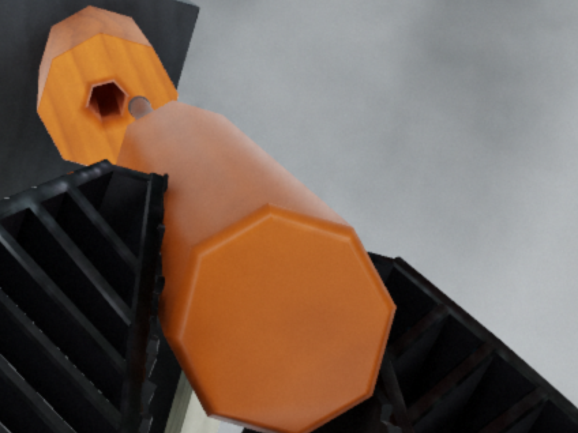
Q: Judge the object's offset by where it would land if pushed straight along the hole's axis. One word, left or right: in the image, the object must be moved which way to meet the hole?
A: left

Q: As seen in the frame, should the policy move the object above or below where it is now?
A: Below

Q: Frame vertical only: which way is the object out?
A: Toward the top

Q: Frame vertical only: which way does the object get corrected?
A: Toward the bottom

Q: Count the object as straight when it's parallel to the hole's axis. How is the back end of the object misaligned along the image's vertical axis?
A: Tilted up

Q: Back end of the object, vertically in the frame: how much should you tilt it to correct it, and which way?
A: 3°, down

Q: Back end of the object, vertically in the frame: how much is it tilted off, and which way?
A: 3°, up
